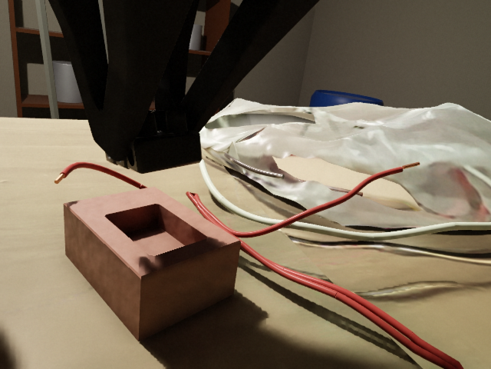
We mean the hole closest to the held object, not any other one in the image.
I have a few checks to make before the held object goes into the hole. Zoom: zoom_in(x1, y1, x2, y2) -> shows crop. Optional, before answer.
zoom_in(0, 50, 230, 280)
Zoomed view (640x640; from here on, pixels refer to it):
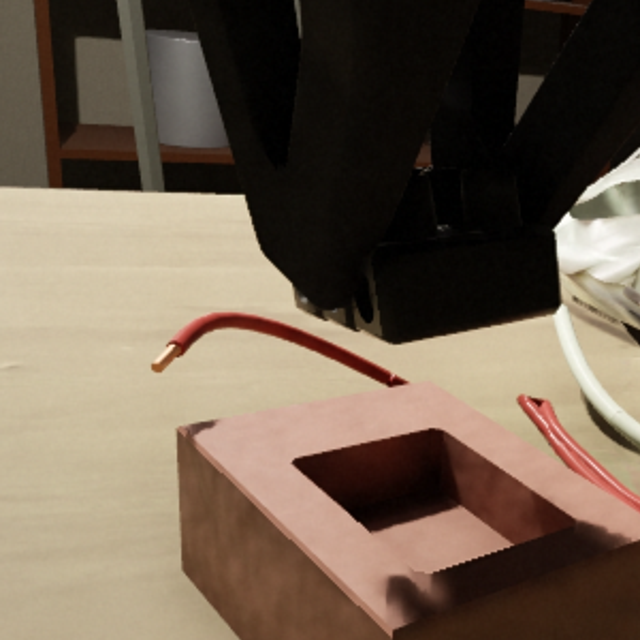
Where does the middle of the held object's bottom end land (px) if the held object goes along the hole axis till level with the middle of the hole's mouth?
[415, 500]
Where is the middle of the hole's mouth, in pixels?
[431, 490]
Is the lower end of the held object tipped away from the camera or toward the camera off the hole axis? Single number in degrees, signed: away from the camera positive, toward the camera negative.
-9
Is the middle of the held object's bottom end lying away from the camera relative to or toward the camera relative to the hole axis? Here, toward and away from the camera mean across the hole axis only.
toward
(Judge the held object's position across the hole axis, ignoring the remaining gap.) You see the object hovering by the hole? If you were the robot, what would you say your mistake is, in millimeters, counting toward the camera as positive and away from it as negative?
+2.6 mm
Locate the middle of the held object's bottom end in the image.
[424, 314]
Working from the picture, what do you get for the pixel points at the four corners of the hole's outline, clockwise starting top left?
[286, 459], [438, 426], [581, 523], [420, 576]
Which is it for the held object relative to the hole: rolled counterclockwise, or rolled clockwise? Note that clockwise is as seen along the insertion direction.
clockwise
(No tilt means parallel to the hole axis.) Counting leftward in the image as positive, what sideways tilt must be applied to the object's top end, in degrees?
-10°
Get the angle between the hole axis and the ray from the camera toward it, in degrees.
62 deg
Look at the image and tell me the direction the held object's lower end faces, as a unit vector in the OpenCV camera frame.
[0.07, 0.97, 0.24]
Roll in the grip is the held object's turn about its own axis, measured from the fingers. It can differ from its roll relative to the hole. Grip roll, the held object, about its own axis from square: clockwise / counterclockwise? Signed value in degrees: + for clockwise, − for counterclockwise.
10
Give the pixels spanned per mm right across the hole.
8.0
